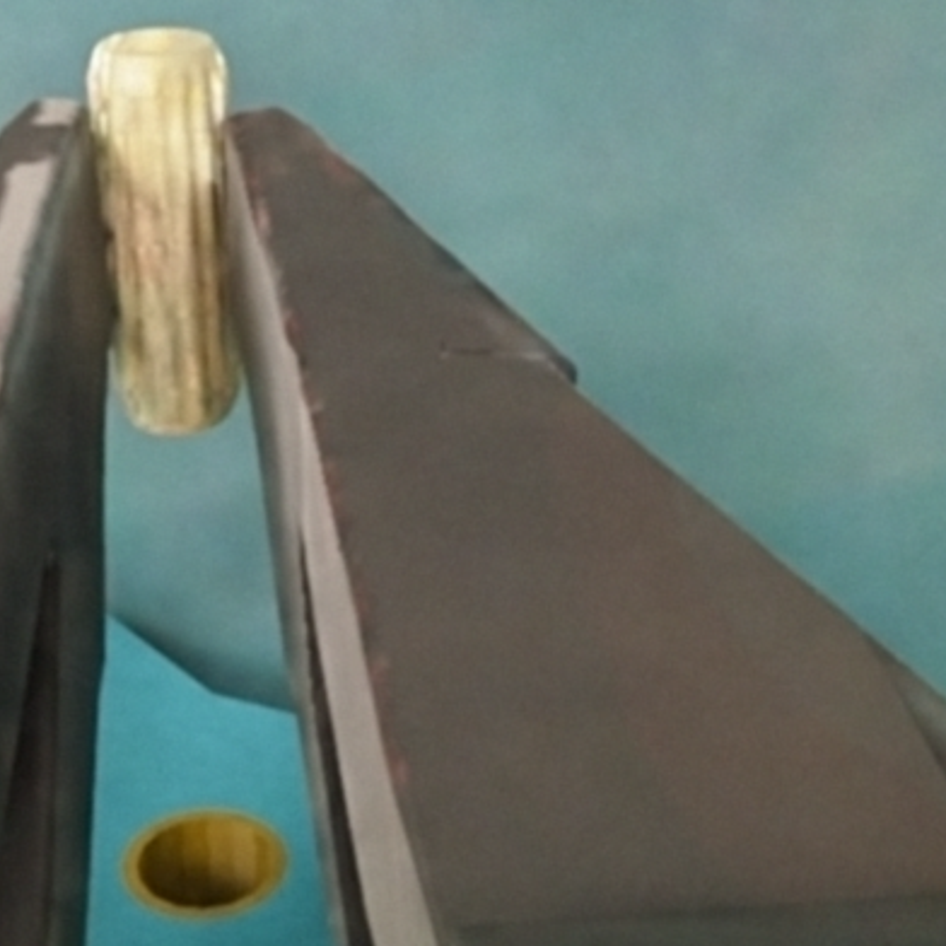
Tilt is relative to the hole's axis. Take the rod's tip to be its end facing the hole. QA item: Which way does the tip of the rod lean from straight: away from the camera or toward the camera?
The tip leans 4.7° away from the camera.
